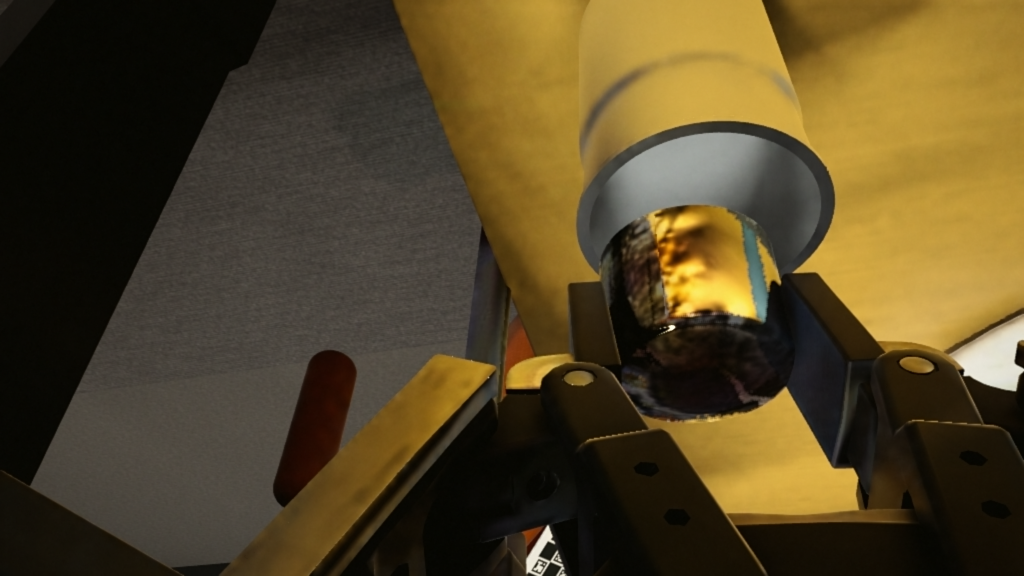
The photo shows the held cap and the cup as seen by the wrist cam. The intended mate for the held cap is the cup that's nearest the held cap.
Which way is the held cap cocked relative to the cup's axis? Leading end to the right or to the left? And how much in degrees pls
1 degree right
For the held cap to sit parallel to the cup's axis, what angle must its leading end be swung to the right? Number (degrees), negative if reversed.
-1
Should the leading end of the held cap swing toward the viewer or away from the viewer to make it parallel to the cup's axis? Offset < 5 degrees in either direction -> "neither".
neither
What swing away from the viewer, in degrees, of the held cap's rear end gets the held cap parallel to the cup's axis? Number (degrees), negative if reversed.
-1
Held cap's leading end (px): (684, 263)
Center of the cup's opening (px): (702, 220)
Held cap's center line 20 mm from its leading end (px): (693, 335)
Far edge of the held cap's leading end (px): (693, 314)
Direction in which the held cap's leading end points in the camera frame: [0.04, -0.76, 0.65]
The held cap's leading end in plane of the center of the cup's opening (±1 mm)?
No
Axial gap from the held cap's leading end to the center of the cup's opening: 1.24 cm
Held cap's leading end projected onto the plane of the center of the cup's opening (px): (678, 224)
